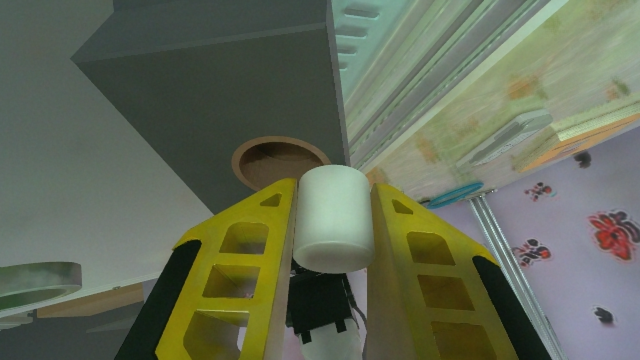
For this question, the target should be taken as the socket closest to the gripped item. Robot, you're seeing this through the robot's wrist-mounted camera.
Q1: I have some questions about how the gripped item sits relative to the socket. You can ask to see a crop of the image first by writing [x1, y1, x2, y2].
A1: [180, 40, 500, 360]
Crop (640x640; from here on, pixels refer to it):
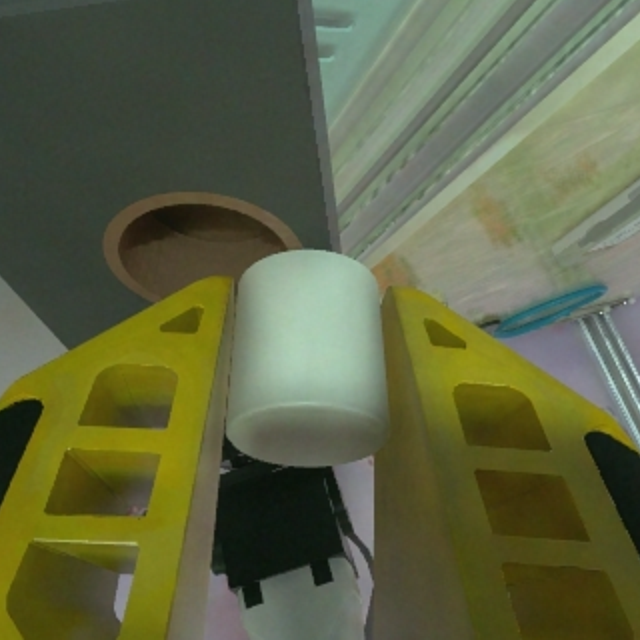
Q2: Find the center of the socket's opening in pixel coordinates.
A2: [205, 262]
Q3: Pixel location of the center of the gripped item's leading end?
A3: [307, 294]
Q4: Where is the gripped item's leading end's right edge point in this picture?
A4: [377, 298]
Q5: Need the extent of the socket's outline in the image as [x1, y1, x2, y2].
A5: [118, 203, 291, 309]
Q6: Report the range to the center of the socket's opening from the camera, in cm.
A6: 9.6 cm
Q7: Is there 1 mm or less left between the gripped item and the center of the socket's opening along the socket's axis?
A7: yes
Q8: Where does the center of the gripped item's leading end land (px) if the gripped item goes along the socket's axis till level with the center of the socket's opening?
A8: [307, 290]
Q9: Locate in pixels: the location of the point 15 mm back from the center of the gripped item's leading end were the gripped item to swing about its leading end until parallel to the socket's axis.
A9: [306, 373]
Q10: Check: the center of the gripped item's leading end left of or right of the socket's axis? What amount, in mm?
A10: 17.3 mm right
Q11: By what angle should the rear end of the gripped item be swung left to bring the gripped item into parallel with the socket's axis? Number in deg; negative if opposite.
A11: 1
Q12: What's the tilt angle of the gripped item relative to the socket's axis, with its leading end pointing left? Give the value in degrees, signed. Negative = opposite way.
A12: 1
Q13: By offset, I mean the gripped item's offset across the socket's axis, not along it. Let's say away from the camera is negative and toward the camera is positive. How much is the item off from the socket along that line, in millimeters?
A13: -5.8 mm
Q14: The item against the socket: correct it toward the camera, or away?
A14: toward the camera
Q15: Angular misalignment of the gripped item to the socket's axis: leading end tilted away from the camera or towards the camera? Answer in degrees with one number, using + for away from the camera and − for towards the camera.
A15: 1
